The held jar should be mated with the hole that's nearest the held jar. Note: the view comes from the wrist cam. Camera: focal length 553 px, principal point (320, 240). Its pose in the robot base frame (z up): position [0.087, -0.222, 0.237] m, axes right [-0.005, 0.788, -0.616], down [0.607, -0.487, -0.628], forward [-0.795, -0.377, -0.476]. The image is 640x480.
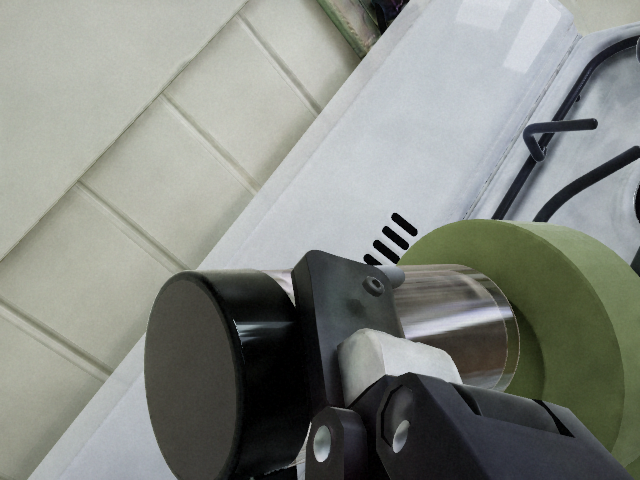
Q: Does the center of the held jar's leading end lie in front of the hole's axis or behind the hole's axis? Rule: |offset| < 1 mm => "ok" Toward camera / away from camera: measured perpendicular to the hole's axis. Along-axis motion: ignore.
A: In front
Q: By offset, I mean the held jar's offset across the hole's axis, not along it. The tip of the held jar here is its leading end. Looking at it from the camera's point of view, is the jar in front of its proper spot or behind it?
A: front
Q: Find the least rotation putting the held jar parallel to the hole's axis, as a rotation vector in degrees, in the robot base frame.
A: [0, 0, 0]
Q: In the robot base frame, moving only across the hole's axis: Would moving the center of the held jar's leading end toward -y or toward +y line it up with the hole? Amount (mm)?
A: -y, 6.4 mm
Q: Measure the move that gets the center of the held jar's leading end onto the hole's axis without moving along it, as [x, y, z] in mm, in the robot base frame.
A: [4.8, -6.4, -6.1]
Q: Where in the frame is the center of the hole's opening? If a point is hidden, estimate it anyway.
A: (473, 360)
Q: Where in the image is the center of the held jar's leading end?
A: (458, 334)
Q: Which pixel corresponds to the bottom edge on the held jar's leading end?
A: (476, 406)
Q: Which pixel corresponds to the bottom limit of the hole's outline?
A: (492, 439)
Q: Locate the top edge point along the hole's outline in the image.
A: (455, 287)
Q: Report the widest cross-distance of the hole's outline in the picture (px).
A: 157 px
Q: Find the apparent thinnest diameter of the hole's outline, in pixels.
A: 123 px
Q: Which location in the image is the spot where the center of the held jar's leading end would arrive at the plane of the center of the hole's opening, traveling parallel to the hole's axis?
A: (479, 331)
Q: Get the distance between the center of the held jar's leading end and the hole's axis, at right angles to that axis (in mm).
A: 10.0 mm
